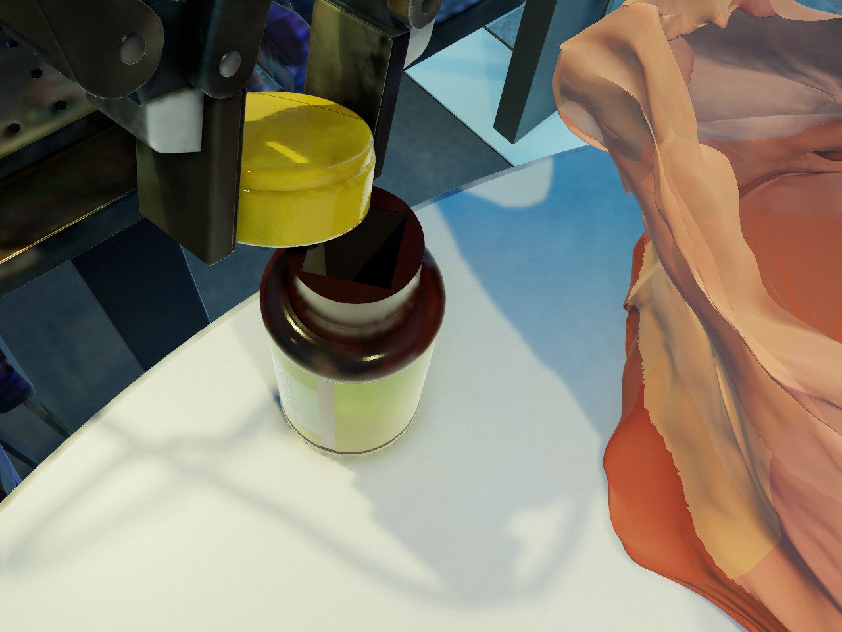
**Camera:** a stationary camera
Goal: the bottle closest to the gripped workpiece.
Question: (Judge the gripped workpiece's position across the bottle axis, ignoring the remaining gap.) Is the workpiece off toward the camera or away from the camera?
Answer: away from the camera

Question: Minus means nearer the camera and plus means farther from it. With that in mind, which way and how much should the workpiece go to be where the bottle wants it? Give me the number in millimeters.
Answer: -3.1 mm

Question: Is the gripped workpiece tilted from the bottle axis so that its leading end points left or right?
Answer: left

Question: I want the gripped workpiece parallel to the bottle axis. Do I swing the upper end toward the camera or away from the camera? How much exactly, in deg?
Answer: toward, 27°

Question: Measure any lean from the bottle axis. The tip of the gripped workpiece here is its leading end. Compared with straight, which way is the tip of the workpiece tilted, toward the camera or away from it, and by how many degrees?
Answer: Toward the camera, 27°

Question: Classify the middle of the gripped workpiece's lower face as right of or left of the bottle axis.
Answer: left

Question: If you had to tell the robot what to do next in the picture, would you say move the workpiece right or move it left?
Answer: I'd say move it right.
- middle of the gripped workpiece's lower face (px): (278, 196)
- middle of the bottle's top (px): (356, 241)
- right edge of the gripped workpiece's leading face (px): (369, 199)
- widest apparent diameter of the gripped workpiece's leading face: 188 px
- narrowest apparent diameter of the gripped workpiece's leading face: 92 px
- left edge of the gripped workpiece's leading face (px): (182, 194)
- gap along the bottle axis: 15.3 mm
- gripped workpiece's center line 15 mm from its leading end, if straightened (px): (272, 154)
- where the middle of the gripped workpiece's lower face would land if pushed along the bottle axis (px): (282, 233)
